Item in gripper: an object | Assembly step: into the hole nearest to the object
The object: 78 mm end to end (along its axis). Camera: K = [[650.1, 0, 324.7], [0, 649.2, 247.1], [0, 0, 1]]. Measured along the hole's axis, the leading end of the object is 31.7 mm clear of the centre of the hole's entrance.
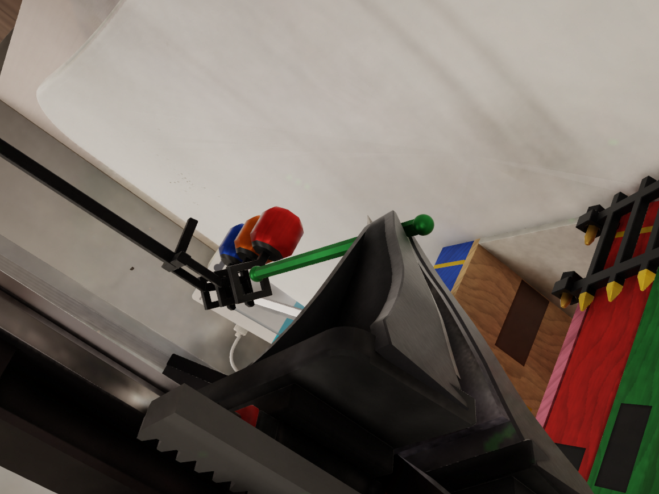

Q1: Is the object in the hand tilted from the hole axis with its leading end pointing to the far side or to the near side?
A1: Near side
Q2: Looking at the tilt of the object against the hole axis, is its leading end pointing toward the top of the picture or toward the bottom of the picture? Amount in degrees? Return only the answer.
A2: 0°
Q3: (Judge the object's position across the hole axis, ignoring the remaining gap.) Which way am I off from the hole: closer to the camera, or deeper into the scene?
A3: Closer to the camera.
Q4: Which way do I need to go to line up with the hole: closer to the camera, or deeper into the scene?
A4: Deeper into the scene.
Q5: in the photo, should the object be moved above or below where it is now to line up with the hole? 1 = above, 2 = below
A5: 2
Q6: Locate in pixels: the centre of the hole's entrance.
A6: [234, 285]
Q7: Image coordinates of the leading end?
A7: [252, 275]
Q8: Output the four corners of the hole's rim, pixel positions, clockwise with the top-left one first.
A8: [222, 276], [242, 272], [247, 293], [227, 298]
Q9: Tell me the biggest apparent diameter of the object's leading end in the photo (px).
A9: 14 px
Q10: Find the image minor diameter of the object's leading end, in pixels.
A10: 12 px
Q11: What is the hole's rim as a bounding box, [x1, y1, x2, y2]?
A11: [222, 272, 247, 298]
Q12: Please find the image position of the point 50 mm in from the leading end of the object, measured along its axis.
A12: [354, 245]
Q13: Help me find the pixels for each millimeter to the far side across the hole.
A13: 2.5
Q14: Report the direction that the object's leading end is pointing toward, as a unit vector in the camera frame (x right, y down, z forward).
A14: [-0.65, 0.20, 0.74]
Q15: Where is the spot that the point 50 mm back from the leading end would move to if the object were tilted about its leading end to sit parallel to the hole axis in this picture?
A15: [321, 255]
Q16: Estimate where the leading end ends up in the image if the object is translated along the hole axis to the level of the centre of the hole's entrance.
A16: [221, 284]
